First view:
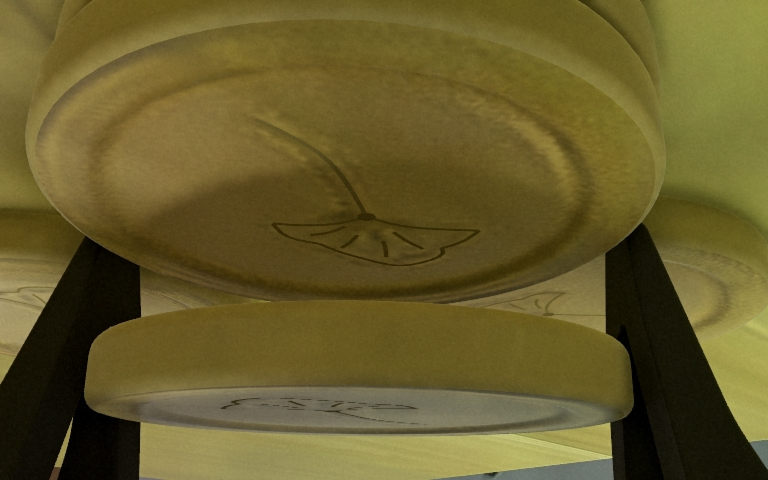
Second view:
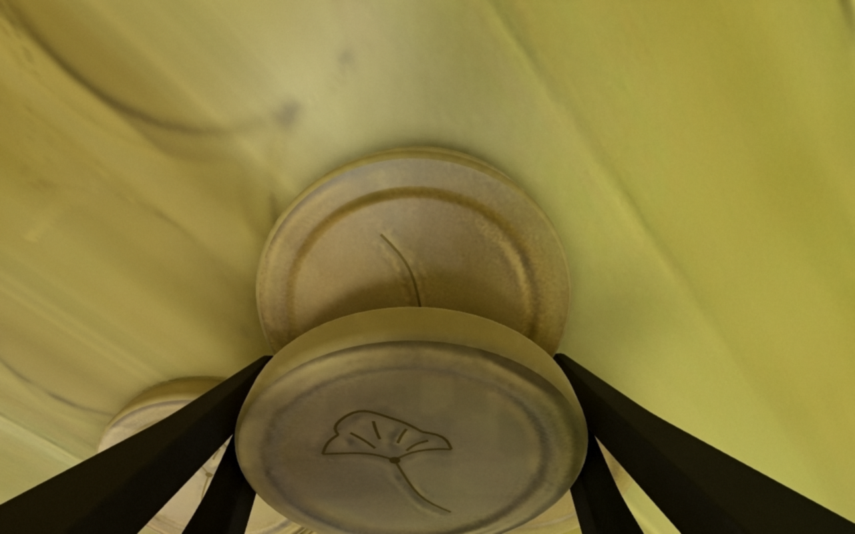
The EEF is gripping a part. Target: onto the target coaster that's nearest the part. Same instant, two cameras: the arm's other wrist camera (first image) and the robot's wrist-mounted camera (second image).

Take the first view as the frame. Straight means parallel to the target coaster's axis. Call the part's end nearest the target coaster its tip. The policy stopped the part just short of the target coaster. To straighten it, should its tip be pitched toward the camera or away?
Its tip should be pitched away from the camera.
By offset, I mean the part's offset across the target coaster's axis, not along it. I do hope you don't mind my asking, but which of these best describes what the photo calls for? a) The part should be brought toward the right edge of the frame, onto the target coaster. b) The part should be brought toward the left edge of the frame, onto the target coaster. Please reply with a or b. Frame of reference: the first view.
b
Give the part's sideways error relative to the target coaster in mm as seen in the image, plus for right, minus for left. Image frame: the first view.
+2.5 mm
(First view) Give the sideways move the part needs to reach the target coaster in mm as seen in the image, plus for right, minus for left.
-2.5 mm
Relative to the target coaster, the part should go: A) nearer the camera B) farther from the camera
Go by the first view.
A
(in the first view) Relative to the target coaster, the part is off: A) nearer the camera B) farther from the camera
B
